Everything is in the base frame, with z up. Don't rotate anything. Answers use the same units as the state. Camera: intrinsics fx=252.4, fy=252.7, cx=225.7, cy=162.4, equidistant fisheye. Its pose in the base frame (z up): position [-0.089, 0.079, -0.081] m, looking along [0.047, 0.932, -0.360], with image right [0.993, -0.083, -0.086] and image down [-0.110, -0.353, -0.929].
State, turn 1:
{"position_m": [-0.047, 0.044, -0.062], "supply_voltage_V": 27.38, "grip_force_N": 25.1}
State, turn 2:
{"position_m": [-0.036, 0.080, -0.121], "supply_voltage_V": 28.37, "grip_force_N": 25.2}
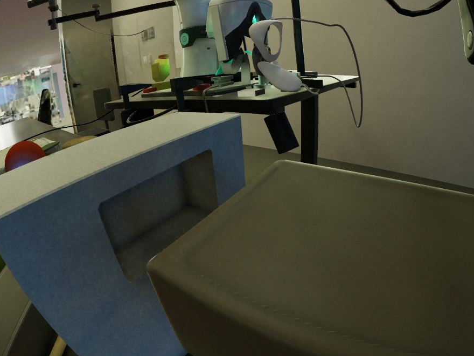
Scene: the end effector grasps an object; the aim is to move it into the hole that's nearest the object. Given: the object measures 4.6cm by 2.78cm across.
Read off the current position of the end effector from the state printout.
[-0.036, 0.080, -0.121]
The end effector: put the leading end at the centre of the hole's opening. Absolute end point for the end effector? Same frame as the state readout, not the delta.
[-0.054, 0.107, -0.126]
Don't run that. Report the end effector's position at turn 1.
[-0.047, 0.044, -0.062]
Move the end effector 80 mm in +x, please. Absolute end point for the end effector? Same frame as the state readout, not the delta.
[0.044, 0.080, -0.121]
